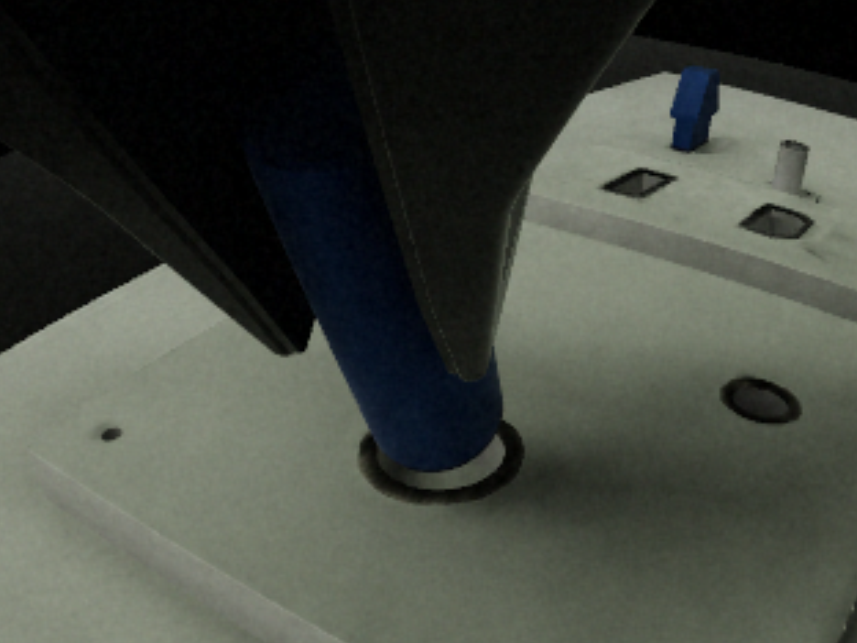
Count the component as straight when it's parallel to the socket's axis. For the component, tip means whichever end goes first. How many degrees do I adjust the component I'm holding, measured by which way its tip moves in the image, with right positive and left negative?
-8°

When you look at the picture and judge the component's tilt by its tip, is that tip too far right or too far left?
The tip is too far right.

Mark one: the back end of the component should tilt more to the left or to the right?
right

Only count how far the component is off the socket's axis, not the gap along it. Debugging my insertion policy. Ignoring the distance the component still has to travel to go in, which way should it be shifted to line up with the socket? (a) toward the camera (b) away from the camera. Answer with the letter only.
b

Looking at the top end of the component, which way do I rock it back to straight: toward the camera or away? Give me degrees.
Away from the camera, 28°

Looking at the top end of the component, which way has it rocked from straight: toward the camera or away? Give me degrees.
Toward the camera, 28°
